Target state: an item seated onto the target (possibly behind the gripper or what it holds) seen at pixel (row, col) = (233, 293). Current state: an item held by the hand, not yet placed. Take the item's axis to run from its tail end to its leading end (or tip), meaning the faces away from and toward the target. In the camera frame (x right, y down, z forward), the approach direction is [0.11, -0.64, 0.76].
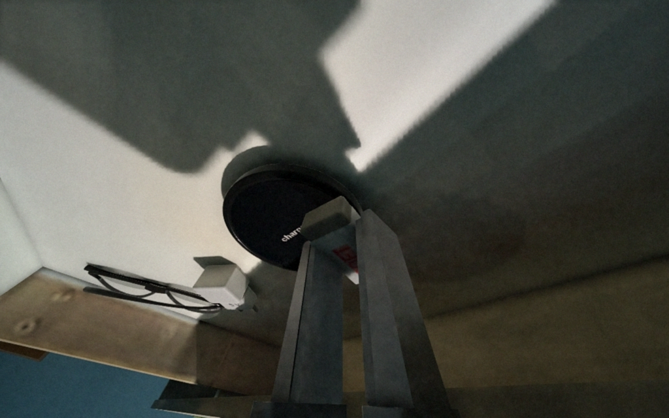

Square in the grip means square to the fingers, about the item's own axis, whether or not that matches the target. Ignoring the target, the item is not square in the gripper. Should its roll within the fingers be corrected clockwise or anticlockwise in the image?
Anticlockwise
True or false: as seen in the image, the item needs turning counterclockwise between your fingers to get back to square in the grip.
True
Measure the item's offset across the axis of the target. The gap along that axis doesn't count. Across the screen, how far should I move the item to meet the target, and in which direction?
28.3 mm to the left
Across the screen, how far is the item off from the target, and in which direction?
28.3 mm to the right
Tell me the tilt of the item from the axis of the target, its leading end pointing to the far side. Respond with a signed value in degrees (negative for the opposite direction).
+4
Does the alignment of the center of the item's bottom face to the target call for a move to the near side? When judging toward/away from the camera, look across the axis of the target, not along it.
no
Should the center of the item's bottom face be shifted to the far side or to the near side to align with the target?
far side
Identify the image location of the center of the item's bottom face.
(349, 234)
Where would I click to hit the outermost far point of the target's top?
(289, 271)
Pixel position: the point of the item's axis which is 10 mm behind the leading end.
(348, 251)
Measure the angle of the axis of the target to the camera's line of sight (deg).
50°
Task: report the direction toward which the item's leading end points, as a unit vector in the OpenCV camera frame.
[0.10, -0.59, 0.80]
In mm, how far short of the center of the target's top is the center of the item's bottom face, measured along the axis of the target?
19.7 mm
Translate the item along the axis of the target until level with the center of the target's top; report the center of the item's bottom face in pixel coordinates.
(351, 206)
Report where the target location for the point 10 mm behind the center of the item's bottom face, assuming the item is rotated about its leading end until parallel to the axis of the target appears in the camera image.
(348, 252)
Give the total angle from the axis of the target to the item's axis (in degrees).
4°
